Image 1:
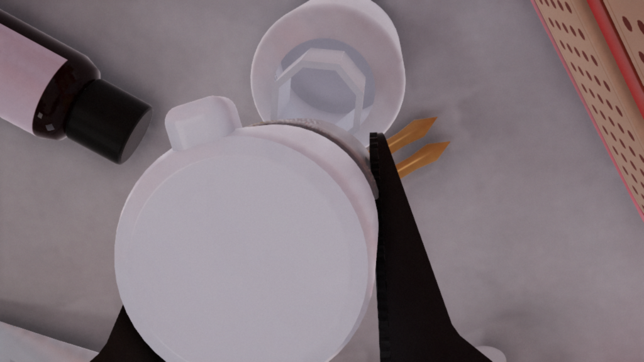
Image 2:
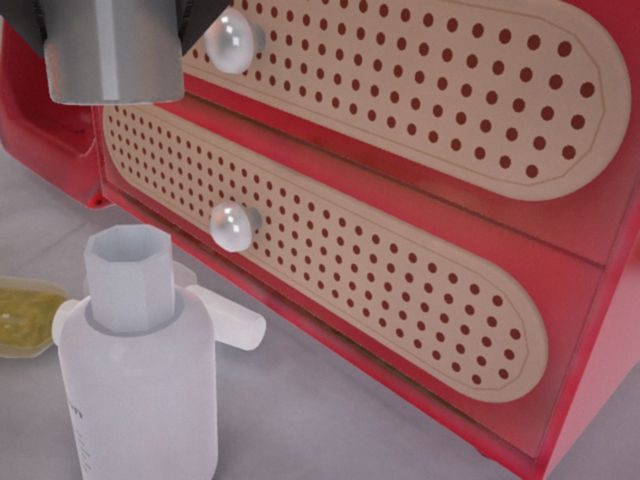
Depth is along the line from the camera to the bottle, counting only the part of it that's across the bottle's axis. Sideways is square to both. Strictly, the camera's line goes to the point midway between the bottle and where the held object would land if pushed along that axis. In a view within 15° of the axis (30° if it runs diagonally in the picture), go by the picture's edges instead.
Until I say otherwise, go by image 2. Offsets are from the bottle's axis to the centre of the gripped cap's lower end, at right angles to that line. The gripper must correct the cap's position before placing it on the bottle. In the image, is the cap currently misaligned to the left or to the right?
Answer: To the right
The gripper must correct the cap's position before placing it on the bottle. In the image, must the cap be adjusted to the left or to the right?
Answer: To the left
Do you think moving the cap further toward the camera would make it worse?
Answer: Yes
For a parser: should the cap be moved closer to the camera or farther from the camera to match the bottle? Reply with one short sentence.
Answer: It should be moved farther from the camera.
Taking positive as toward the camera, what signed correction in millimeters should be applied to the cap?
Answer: -6.3 mm
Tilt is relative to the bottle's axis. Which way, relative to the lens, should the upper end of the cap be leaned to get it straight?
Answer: Toward the lens
